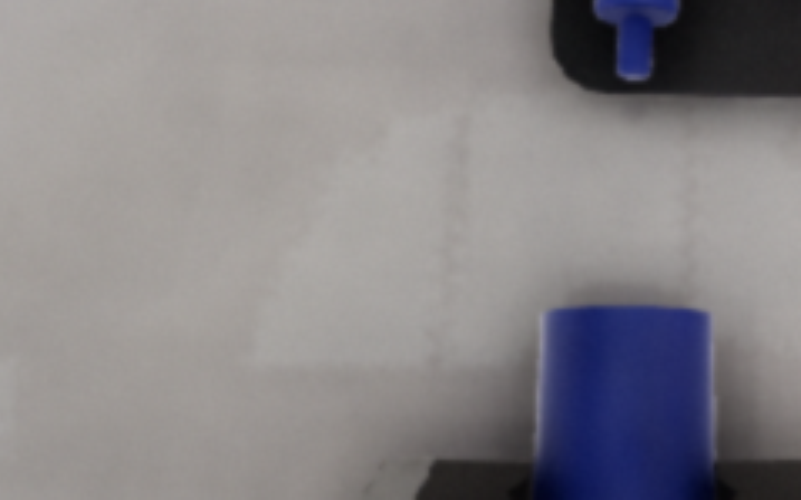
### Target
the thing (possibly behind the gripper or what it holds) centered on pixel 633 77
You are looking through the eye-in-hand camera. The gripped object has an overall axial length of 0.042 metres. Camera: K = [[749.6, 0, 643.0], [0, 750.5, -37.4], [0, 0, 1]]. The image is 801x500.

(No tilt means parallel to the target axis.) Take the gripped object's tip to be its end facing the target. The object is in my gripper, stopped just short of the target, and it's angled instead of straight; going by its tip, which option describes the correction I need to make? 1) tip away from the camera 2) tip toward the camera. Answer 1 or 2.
2
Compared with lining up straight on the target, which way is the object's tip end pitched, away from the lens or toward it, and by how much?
Away from the lens, 9°
